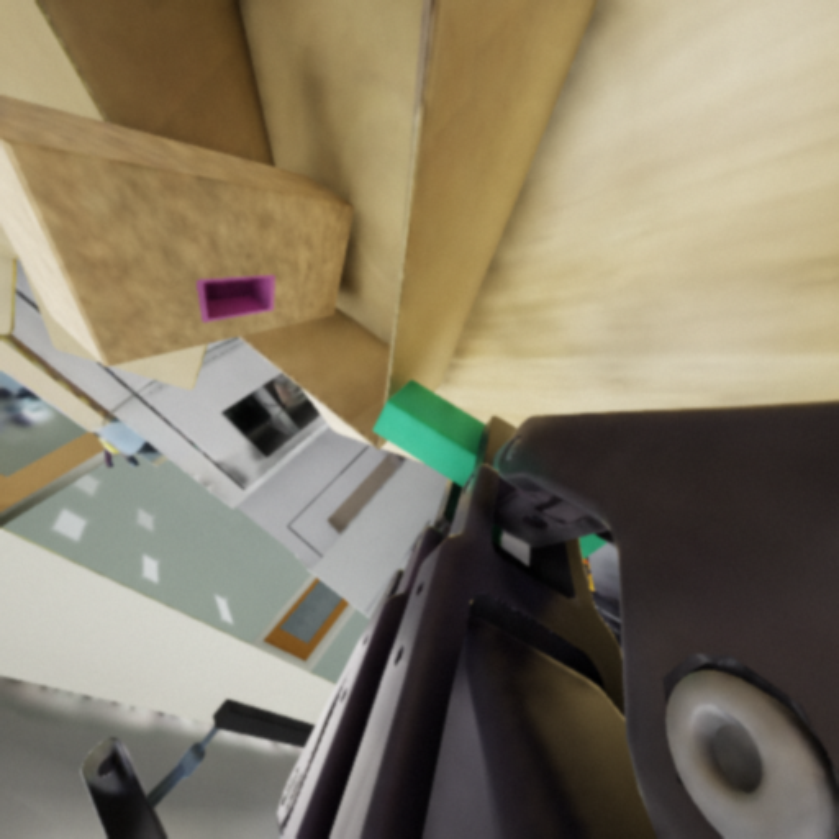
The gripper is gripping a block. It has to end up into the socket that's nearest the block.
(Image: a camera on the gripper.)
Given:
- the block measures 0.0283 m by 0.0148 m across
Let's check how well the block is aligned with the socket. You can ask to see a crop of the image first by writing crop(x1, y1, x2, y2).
crop(130, 200, 510, 580)
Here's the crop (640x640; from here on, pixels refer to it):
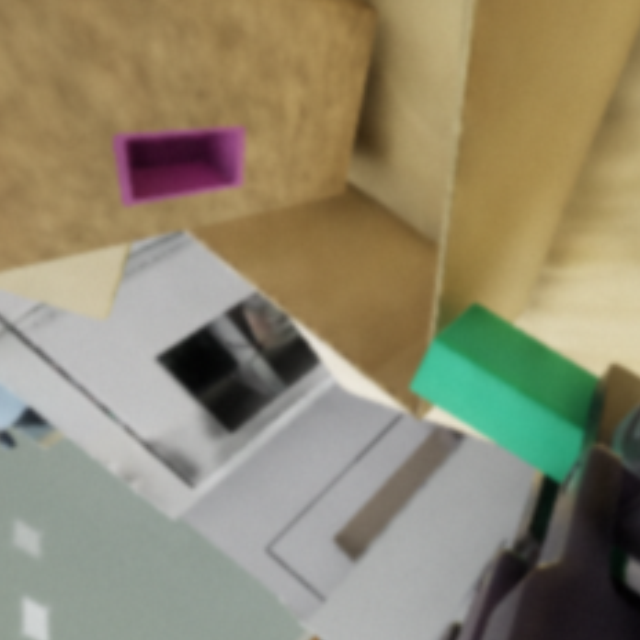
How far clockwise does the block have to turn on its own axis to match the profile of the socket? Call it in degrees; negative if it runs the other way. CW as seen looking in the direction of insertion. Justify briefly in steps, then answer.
Across its leading end, its midline runs from (431, 364) to (456, 316)
Matched to the socket, that would run from (434, 362) to (454, 319)
So it's rolled about 11° clockwise
=> -11
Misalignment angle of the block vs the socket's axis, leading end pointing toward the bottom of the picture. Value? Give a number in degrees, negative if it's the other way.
6
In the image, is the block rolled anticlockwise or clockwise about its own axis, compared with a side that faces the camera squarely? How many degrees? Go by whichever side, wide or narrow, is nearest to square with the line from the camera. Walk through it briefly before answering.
Across its leading end, its midline runs from (431, 364) to (456, 316)
Square to the camera, that would run from (427, 367) to (459, 315)
So it's rolled about 29° anticlockwise
=> Anticlockwise, 29 deg
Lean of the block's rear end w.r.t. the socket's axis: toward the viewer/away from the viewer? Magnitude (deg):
Away, 7 deg
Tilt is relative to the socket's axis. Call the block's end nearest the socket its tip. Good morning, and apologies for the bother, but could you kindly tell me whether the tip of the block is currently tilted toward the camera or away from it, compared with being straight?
Toward
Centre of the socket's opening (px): (187, 164)
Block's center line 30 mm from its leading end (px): (550, 407)
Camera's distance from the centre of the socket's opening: 15.8 cm
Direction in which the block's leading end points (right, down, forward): [-0.85, -0.53, 0.03]
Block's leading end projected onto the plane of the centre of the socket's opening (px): (197, 152)
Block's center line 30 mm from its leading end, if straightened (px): (544, 418)
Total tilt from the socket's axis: 9 deg
